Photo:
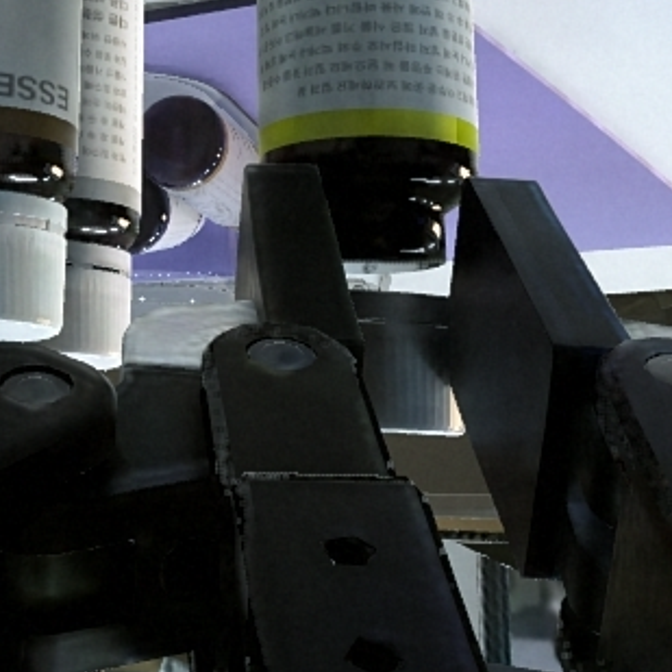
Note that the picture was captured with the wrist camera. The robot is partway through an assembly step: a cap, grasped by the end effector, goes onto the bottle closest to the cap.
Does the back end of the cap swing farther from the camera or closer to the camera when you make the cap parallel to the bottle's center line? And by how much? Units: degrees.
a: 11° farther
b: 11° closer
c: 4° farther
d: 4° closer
d

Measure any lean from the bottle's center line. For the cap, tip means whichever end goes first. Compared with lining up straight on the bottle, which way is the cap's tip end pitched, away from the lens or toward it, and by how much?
Toward the lens, 4°

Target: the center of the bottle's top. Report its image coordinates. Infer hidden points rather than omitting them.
[370, 262]

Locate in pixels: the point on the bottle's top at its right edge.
[447, 262]

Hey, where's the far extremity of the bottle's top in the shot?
[370, 274]

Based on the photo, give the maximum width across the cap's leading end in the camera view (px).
204

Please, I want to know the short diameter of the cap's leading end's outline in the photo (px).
16

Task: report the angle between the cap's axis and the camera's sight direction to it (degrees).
86

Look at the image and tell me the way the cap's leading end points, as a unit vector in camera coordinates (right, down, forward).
[0.05, -0.98, 0.21]

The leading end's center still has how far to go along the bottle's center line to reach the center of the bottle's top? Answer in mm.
3.8 mm

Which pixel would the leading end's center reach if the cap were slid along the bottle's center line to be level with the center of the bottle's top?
[364, 262]

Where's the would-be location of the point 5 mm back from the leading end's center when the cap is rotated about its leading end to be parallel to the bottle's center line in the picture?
[367, 344]

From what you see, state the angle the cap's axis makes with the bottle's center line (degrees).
5
